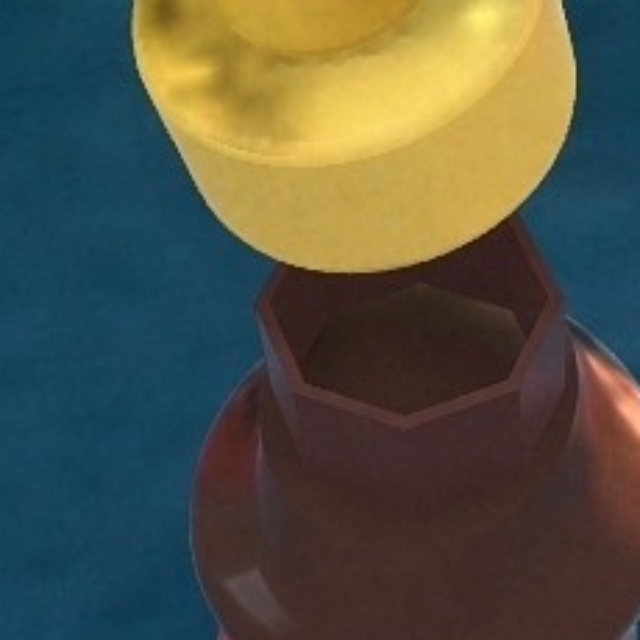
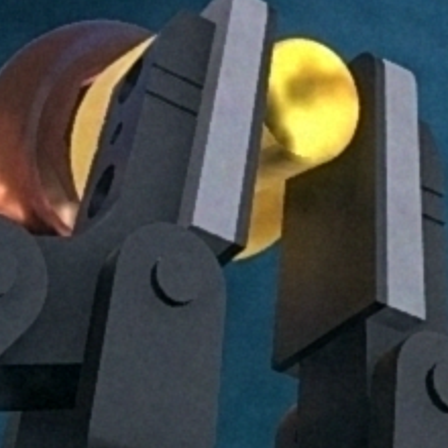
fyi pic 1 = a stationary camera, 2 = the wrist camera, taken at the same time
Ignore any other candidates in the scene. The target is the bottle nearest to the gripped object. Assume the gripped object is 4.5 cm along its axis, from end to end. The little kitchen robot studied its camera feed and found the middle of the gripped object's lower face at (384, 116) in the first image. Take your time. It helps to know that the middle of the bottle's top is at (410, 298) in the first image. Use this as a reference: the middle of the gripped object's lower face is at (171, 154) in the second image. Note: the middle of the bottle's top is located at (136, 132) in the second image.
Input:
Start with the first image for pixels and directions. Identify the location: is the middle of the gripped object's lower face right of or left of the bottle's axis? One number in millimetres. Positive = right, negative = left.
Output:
-0.5
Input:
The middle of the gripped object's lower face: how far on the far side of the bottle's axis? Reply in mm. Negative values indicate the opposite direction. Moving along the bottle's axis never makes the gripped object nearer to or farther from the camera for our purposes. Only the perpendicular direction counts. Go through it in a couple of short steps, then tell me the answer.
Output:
The first image: leading end at (384, 116), bottle at (410, 298)
The second image: leading end at (171, 154), bottle at (136, 132)
Let g be the gap along the axis, d the offset away from the first image's camera, and s the offset to the right in the first image
s ≈ -0.5 mm
In the first image it looks 16.3 mm out along the axis: 0.61 g + 0.79 d = 16.3
In the second image it looks 5.6 mm across the axis (down is positive): 0.97 d - 0.25 s = 5.6
Solving: g = 19.4 mm, d = 5.6 mm
Answer: +5.6
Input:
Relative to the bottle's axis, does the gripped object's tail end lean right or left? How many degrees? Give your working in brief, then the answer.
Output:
Leading end at (384, 116)
10 mm back along its center line: (356, 42)
If it were straight, that would be at (374, 35)
The difference has a component of 18.9 px left
At about 11.72 px/mm, that's 18.9 / 11.72 = 1.6 mm
Its tail end leans asin(1.6 / 10) = 9° that way, so its leading end points right
Answer: Left, 9°
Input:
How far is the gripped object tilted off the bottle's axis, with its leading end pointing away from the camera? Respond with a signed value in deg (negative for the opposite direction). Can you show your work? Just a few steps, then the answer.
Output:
Leading end at (384, 116)
10 mm back along its center line: (356, 42)
If it were straight, that would be at (374, 35)
The difference has a component of 3.7 px towards the camera
At about 8.6 px/mm, that's 3.7 / 8.6 = 0.4 mm
Its tail end leans asin(0.4 / 10) = 2° that way, so its leading end points away from the camera
Answer: +2
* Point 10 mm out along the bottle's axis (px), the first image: (402, 231)
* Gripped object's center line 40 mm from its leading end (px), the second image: (290, 106)
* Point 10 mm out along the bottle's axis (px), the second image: (149, 126)
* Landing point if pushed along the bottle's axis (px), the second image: (144, 164)
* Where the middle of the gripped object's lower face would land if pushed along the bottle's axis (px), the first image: (399, 252)
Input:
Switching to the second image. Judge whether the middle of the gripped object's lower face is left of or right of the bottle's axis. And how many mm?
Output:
Right, 1.7 mm
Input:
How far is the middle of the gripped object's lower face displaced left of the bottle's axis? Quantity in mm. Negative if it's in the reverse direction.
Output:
-1.7
